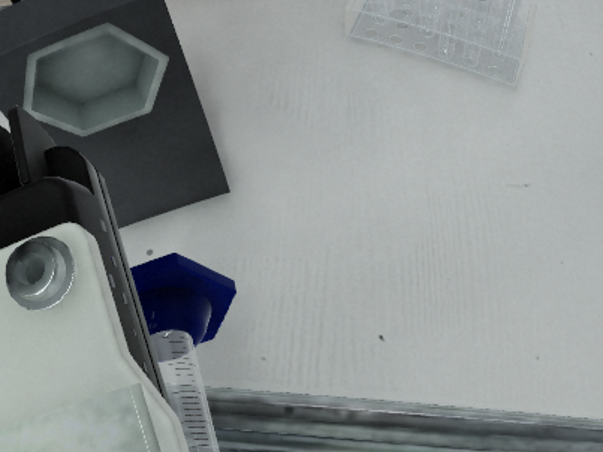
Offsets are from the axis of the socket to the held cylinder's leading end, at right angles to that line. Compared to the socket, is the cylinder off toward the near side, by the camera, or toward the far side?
Toward the far side, 2.8 mm.

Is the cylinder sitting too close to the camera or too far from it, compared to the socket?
Too far

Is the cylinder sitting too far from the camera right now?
Yes

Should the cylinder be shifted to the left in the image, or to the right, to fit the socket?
It should be shifted to the left.

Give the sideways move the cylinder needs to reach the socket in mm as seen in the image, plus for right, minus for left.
-6.3 mm

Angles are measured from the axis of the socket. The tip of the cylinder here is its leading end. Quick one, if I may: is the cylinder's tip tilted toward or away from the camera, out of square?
Away

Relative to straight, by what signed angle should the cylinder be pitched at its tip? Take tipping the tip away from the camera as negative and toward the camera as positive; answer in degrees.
+11°

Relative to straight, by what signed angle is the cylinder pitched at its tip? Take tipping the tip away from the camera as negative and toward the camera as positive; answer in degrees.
-11°
